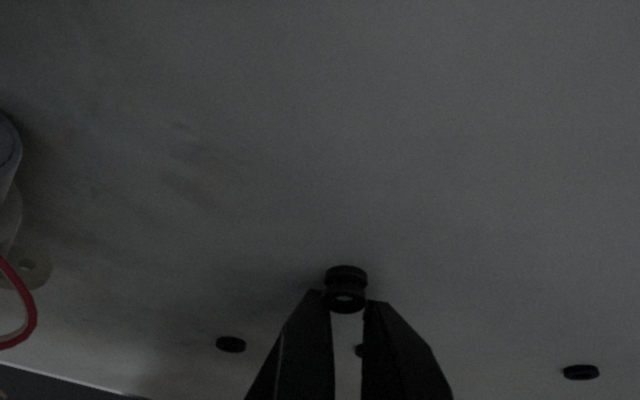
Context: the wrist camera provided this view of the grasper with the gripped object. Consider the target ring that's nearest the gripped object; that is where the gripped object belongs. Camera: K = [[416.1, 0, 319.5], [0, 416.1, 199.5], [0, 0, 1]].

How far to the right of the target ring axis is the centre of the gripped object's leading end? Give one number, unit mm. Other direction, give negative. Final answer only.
-0.2
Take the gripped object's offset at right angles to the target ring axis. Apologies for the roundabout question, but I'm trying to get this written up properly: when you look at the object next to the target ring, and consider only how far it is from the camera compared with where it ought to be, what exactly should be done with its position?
Move it closer to the camera
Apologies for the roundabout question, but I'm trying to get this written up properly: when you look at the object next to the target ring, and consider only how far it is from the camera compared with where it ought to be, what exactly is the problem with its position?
It's too far from the camera
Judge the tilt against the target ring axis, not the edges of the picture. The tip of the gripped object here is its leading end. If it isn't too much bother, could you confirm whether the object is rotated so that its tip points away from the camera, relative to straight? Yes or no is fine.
Yes
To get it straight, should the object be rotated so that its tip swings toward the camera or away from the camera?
Toward the camera
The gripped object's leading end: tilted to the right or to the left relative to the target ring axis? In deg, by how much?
1 degree left
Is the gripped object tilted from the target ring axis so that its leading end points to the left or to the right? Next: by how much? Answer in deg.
1 degree left
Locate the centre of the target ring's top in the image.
[345, 283]
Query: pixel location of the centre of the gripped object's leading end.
[344, 294]
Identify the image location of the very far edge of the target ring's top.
[345, 293]
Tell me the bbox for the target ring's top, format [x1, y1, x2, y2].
[323, 273, 367, 293]
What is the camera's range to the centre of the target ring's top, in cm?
9.2 cm
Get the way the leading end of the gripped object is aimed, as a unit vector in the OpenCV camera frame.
[0.06, -0.71, 0.71]
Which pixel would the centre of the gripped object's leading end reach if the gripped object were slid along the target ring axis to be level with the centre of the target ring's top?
[344, 287]
